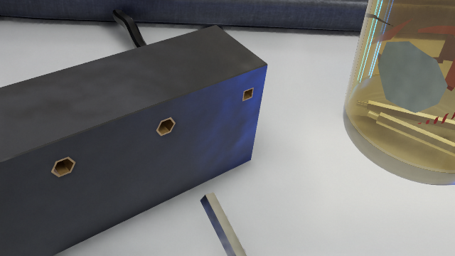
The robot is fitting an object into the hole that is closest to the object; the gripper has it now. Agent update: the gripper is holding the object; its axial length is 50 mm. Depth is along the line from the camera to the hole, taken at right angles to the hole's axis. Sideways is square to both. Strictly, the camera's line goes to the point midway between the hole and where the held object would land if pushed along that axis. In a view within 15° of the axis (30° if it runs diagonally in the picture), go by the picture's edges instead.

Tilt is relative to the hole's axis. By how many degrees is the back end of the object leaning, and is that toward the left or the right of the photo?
13°, toward the left.

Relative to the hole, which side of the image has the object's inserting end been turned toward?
Right

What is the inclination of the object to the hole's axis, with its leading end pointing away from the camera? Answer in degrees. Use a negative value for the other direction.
-2

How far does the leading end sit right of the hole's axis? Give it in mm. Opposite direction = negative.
-5
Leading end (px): [208, 197]
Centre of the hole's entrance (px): [165, 126]
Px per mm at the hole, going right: 3.0
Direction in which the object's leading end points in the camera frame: [-0.43, -0.72, 0.55]
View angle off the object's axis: 63 degrees
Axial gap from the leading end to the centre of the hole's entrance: 31 mm
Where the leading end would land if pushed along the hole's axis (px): [154, 138]
